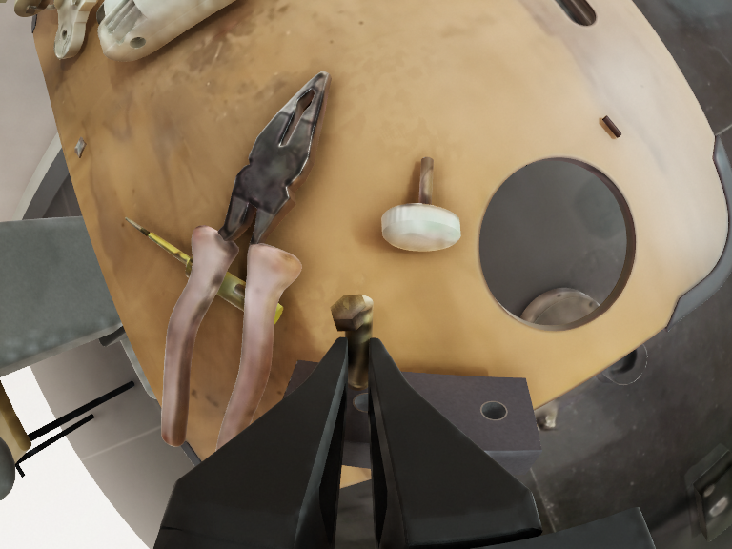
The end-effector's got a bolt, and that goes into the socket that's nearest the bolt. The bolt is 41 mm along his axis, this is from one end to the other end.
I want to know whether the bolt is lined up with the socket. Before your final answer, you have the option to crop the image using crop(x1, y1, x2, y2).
crop(290, 300, 440, 450)
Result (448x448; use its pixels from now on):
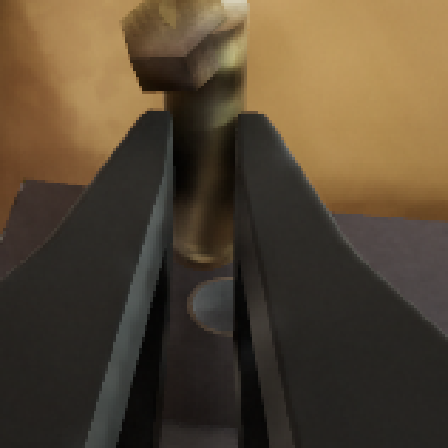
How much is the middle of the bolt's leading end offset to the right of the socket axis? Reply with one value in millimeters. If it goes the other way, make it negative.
-4
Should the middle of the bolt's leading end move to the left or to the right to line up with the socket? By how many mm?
Right, 4 mm
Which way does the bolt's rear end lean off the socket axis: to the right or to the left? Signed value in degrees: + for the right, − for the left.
0
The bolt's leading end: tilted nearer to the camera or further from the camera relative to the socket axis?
Further
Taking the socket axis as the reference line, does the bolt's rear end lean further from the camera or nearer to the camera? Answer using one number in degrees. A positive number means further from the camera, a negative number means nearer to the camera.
-4
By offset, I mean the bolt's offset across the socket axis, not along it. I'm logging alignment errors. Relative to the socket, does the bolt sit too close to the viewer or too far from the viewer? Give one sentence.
It sits too far from the viewer.
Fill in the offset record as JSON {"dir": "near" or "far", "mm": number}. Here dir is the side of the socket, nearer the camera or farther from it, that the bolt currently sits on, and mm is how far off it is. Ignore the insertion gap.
{"dir": "far", "mm": 2}
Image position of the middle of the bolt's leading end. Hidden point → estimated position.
(202, 251)
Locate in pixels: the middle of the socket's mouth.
(230, 305)
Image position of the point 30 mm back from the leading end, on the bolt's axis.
(198, 80)
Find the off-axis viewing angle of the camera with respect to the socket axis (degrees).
38°
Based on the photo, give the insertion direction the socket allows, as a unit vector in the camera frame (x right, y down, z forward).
[0.00, 0.85, 0.53]
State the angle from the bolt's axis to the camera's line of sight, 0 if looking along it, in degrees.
36°
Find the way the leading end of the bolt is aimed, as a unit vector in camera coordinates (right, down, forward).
[0.00, 0.81, 0.59]
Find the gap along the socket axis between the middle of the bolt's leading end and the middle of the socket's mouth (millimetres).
9 mm
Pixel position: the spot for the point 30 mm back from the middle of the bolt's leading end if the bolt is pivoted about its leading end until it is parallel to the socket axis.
(200, 65)
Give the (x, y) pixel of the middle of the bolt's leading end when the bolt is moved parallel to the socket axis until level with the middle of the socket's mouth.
(203, 293)
